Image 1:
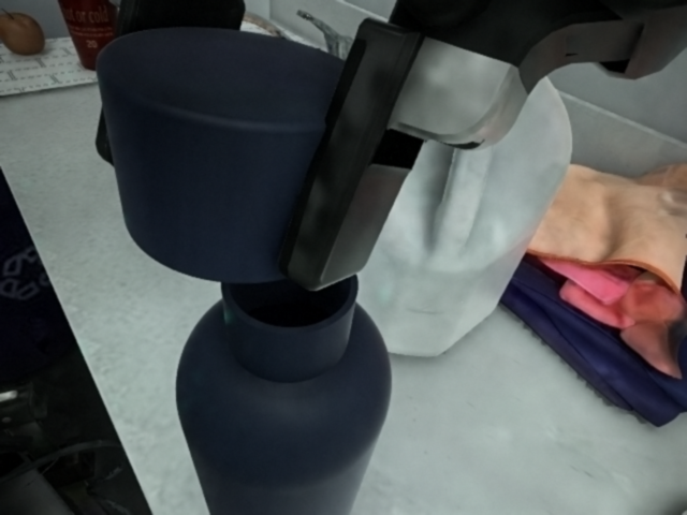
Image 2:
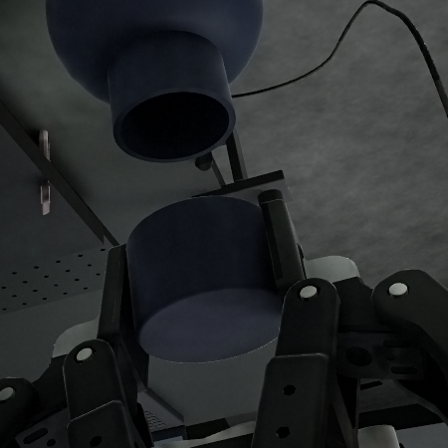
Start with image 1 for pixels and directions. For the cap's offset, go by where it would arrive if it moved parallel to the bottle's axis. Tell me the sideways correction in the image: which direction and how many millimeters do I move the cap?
Right, 10.7 mm
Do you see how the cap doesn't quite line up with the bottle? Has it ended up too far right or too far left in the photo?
It's ended up too far left.
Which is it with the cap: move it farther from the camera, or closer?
Move it farther from the camera, 9.8 mm.
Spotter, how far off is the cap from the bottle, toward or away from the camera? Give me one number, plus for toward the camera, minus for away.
+9.8 mm
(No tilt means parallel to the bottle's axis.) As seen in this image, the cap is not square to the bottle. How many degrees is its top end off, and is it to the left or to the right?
4 degrees, to the right
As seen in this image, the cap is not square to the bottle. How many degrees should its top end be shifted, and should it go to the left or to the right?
4 degrees, to the left
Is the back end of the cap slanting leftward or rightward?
It slants rightward.
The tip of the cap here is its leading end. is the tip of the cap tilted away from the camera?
no
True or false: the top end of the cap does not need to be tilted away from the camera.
True
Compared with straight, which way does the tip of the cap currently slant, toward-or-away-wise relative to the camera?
Toward the camera
